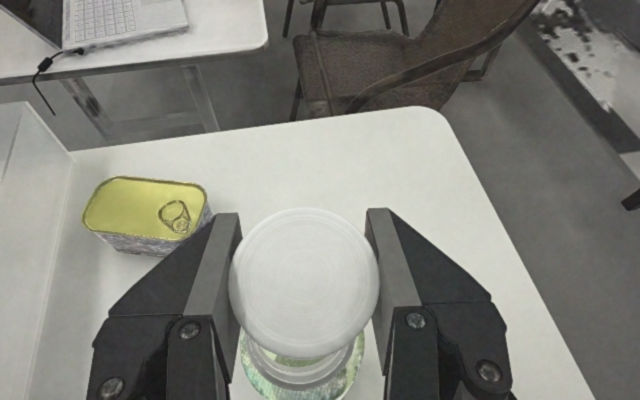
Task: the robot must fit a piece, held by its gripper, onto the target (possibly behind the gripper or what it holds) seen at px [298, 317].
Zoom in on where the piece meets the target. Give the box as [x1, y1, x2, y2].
[190, 110, 480, 400]
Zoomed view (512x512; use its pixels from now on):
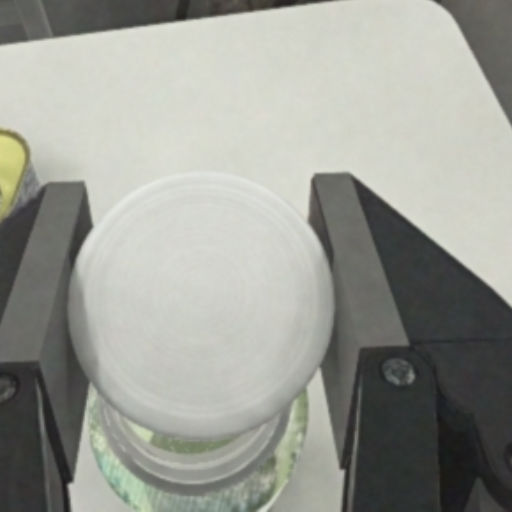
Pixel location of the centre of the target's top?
(191, 366)
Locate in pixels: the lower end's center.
(203, 307)
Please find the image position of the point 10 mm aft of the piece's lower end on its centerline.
(202, 295)
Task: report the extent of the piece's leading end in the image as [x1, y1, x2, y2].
[80, 191, 325, 441]
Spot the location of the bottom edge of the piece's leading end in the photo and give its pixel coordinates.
(201, 441)
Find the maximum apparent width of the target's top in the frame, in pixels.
184 px
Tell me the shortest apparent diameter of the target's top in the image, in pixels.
175 px
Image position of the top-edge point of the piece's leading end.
(205, 191)
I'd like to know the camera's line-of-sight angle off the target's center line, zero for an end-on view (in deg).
14 degrees
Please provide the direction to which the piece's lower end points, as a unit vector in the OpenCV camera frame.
[-0.02, 0.39, 0.92]
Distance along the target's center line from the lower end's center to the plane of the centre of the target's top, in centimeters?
Can't tell exactly when looking along the axis: roughly 2.60 to 3.90 cm. A look from the side would settle it.
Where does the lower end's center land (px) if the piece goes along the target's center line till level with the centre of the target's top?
(207, 354)
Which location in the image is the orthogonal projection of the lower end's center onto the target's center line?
(183, 320)
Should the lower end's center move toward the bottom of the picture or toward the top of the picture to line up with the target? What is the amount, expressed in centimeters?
Down, 0.22 cm
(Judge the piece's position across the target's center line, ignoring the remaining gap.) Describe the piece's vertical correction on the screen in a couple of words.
Move it down
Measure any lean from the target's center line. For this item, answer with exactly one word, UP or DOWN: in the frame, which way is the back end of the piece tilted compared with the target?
DOWN
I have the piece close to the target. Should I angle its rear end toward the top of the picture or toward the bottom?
Top
